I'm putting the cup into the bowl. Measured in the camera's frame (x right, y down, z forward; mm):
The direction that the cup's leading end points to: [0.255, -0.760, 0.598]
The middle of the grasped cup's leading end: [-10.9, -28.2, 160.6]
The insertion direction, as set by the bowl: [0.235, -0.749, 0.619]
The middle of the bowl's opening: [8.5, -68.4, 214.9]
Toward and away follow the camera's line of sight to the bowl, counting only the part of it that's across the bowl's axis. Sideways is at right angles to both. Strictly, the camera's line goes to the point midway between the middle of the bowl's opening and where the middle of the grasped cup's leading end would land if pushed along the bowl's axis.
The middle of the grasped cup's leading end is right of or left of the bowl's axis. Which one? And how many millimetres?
8.4 mm left
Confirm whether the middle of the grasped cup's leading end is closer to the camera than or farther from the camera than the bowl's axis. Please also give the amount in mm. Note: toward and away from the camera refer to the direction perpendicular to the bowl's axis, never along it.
14.3 mm closer
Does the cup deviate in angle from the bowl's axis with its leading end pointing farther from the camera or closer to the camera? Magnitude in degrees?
2° closer
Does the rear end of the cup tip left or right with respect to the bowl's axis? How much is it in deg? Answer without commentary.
1° left
